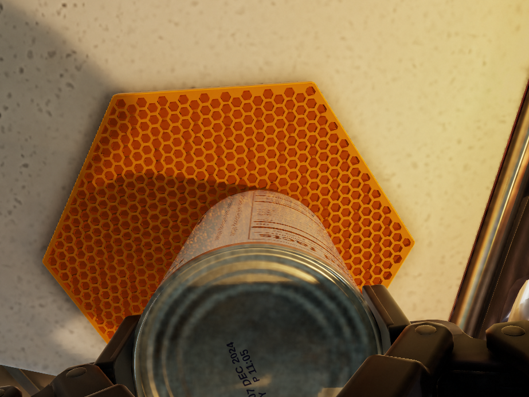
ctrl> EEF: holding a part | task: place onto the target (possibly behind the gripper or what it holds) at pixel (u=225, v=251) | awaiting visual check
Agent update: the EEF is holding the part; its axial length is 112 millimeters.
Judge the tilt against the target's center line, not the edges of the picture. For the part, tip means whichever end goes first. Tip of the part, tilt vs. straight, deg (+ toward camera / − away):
-7°
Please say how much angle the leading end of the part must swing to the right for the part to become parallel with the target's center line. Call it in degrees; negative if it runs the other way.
-1
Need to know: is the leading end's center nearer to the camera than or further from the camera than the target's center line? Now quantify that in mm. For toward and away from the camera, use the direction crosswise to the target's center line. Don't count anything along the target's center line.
further, 1 mm
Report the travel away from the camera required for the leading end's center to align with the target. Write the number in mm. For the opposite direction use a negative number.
-1
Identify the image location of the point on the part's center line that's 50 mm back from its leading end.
(258, 296)
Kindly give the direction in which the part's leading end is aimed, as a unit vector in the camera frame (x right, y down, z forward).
[0.04, -0.11, 0.99]
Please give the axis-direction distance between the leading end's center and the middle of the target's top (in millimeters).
9 mm
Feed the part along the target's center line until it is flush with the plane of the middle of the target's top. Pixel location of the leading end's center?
(259, 255)
